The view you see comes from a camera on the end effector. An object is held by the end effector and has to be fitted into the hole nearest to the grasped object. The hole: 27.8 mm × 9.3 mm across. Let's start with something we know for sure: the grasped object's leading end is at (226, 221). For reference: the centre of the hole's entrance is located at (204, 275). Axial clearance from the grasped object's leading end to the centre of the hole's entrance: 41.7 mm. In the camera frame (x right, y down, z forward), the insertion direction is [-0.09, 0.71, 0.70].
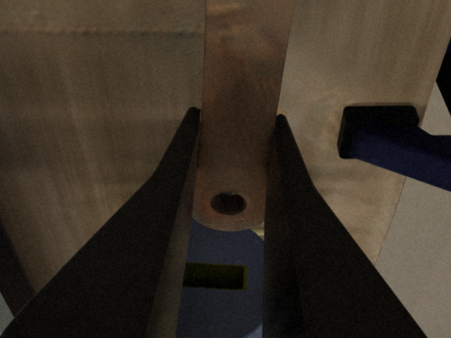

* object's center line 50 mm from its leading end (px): (240, 92)
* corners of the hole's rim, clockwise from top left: (167, 261), (244, 266), (243, 289), (163, 284)
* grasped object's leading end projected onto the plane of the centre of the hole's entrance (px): (220, 293)
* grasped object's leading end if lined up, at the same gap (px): (208, 203)
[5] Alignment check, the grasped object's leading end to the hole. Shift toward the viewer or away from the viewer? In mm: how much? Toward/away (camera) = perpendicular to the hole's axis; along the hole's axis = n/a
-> away, 6.5 mm
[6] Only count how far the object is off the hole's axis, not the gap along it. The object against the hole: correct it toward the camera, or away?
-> away
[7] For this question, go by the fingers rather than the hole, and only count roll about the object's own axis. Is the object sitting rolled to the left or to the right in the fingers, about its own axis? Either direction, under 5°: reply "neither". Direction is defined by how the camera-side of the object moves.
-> neither
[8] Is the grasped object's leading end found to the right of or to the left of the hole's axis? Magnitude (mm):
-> right, 5.9 mm
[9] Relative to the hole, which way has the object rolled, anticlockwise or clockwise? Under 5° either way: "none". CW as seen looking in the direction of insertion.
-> none
